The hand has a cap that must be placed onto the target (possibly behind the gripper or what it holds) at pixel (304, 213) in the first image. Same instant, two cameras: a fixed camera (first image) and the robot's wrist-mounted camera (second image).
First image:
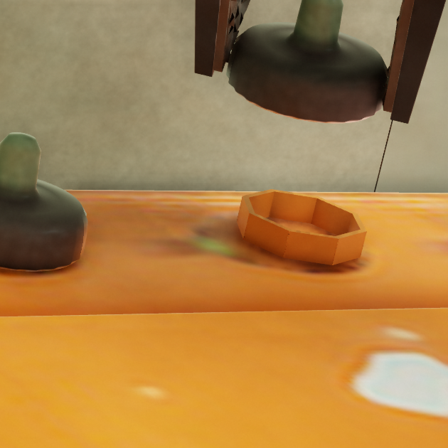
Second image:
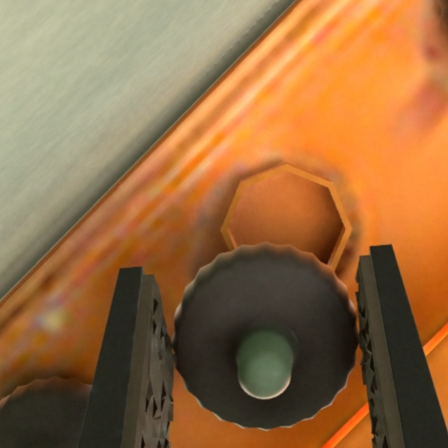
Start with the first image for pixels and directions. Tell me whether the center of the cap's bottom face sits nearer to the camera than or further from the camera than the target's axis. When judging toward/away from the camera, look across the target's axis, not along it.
Nearer
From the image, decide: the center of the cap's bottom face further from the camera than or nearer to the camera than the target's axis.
Nearer
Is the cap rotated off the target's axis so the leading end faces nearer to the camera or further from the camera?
Further
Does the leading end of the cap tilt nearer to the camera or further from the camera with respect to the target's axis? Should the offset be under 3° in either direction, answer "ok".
Further
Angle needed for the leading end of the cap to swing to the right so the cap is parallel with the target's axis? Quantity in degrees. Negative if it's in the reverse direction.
-1
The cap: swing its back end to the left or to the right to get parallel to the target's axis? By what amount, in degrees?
Right, 1°
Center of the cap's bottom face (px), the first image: (303, 92)
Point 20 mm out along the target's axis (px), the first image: (323, 133)
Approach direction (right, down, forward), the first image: [-0.19, 0.92, 0.36]
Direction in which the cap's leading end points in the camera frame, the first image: [-0.15, 0.88, 0.45]
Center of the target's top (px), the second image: (286, 229)
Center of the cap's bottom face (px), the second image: (266, 327)
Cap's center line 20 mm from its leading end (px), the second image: (264, 369)
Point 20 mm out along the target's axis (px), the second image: (287, 244)
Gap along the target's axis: 32.4 mm
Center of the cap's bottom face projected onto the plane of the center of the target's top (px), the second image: (268, 291)
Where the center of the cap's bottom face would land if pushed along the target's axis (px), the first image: (272, 225)
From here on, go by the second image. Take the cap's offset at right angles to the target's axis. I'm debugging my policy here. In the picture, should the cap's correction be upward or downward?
Upward
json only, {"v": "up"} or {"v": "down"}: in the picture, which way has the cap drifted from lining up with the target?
{"v": "down"}
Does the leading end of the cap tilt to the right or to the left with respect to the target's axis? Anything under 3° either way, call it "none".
none
